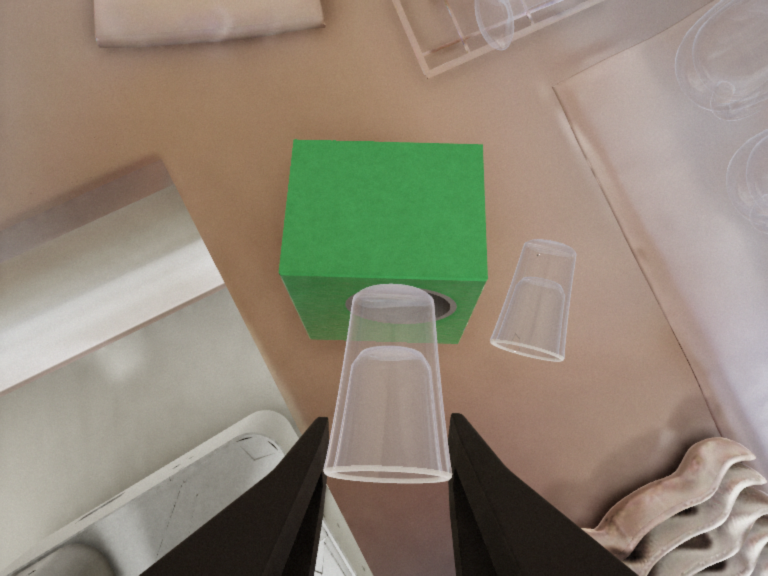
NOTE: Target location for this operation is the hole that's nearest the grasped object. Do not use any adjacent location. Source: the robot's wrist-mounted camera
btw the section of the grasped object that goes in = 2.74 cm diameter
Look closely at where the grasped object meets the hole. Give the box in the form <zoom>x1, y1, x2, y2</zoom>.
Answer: <zoom>130, 130, 510, 510</zoom>
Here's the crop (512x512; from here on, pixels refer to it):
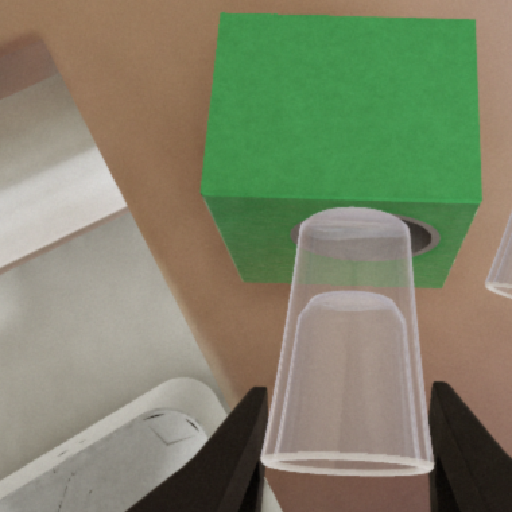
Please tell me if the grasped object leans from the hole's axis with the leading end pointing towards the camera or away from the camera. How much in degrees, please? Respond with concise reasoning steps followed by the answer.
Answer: If it were straight, the grasped object would be seen about 70° from end-on
It's seen about 67° from end-on
Its tail end leans 70 - 67 = 3° towards the camera, so its leading end points away from the camera
Answer: away, 3°
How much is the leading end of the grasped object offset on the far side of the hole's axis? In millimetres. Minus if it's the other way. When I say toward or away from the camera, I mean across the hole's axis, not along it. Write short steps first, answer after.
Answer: Leading end at (354, 228), hole at (364, 238)
Gap along the axis ≈ 1.6 mm
Pushed straight in, it lands at (355, 221)
Its miss has a component of 17.1 px towards the camera
Scale that way ≈ 1.48 px/mm
Offset = 17.1 / 1.48 = 11.6 mm
Answer: -11.6
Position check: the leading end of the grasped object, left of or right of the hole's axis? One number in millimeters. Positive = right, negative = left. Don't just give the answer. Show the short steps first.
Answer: Leading end at (354, 228), hole at (364, 238)
Gap along the axis ≈ 1.6 mm
Pushed straight in, it lands at (355, 221)
Its miss has a component of 10.3 px left
Scale that way ≈ 4.32 px/mm
Offset = 10.3 / 4.32 = 2.4 mm
Answer: -2.4
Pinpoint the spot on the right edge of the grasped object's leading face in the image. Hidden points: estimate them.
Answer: (409, 229)
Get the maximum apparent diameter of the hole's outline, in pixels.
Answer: 133 px
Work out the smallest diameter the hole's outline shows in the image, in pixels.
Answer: 44 px
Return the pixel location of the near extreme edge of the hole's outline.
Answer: (366, 214)
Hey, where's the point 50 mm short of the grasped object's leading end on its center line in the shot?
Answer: (347, 463)
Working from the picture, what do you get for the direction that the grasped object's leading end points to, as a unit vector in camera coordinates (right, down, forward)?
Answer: [0.04, -0.91, 0.41]
